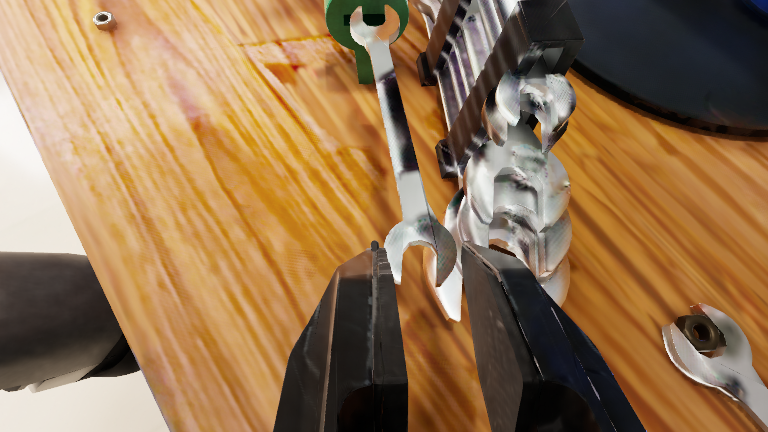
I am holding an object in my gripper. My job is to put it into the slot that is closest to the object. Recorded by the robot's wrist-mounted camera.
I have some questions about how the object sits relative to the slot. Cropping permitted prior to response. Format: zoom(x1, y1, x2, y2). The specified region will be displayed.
zoom(310, 0, 490, 180)
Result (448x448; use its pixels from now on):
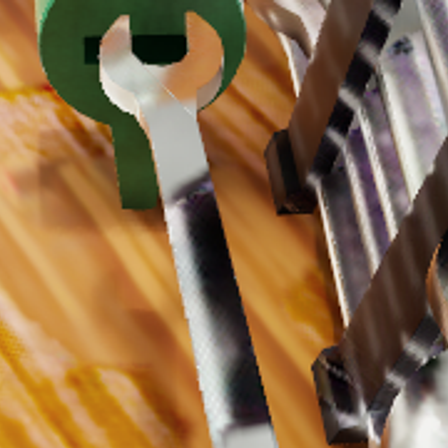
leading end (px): [154, 23]
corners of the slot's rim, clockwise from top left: [83, 36], [203, 33], [201, 61], [84, 64]
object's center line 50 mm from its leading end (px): [213, 313]
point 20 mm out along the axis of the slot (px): [155, 146]
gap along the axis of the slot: 8.1 mm
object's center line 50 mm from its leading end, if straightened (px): [191, 313]
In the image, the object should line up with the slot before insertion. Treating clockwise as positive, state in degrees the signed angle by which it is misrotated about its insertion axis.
-3°
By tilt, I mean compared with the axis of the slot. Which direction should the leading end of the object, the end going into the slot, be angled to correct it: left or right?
right
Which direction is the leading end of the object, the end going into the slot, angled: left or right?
left
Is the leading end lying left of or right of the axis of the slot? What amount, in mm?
right, 2.0 mm
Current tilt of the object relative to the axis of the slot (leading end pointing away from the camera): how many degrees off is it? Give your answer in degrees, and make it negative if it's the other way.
-1
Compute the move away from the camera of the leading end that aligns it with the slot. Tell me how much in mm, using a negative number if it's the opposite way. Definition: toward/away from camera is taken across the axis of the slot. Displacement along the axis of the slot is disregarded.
+10.9
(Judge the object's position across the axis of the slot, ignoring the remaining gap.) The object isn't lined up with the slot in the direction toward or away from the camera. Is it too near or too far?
Too near
